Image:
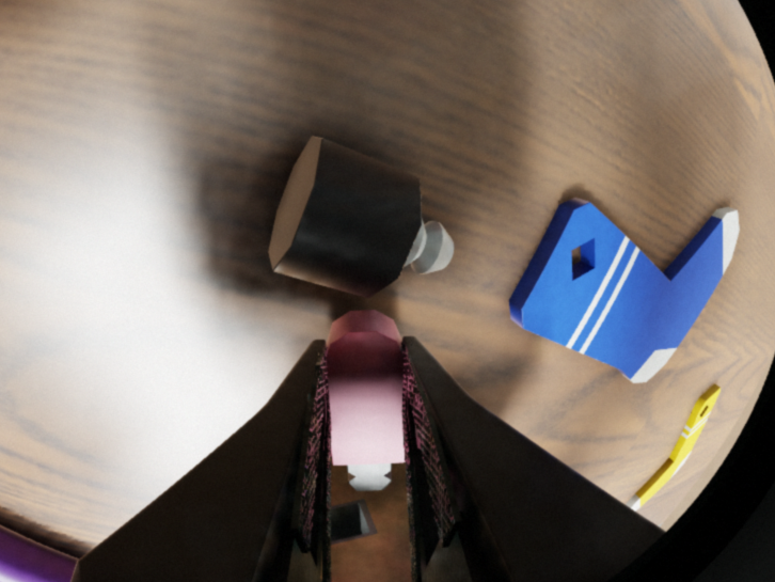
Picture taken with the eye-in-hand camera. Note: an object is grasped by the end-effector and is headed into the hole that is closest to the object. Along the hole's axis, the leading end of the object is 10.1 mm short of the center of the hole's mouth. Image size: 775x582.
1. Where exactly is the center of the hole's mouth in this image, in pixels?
[331, 524]

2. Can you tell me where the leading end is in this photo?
[370, 485]

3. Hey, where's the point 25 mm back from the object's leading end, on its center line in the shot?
[367, 428]

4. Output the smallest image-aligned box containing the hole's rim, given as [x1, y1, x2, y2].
[294, 502, 370, 547]

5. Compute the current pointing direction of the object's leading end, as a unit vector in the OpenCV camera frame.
[0.06, 0.95, 0.30]

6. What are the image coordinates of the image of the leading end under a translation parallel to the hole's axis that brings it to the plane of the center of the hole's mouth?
[370, 502]

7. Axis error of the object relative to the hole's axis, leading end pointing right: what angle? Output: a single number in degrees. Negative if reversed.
0.0

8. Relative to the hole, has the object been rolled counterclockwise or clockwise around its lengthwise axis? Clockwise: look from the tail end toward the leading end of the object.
Clockwise

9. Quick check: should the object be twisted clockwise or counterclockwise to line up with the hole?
counterclockwise

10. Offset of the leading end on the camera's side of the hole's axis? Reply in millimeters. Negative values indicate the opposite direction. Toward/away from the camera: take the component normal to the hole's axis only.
-7.5

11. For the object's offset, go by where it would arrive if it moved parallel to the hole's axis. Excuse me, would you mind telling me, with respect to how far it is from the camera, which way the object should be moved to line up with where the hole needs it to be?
Nearer the camera

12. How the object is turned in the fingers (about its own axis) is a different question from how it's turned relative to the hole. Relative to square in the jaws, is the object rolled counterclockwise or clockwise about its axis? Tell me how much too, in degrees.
0.9° clockwise

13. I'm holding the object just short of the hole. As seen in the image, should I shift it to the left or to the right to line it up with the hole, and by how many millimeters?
To the left, 13.1 mm

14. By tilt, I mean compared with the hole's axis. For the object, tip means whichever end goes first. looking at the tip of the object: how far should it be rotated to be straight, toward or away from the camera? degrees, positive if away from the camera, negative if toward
+2.1°

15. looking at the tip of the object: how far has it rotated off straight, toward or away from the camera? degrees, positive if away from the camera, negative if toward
-2.1°

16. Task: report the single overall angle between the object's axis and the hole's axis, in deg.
2.1
